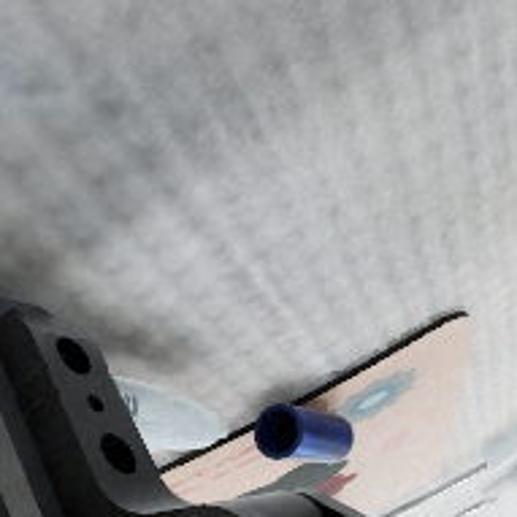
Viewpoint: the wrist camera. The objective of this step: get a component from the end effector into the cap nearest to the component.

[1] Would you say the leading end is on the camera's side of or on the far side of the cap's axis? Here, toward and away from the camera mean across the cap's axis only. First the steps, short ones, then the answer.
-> Leading end at (223, 431), cap at (277, 431)
Gap along the axis ≈ 32.2 mm
Pushed straight in, it lands at (295, 441)
Its miss has a component of 19.2 px towards the camera
Scale that way ≈ 3.4 px/mm
Offset = 19.2 / 3.4 = 5.6 mm
Answer: Camera's side
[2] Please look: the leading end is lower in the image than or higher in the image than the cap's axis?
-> Lower
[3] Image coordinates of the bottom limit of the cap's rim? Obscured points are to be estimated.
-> (273, 453)
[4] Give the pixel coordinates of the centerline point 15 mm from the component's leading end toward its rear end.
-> (183, 425)
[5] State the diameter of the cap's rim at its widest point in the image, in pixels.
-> 45
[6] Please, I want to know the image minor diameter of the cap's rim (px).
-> 38
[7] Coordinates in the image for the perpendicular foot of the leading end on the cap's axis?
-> (204, 419)
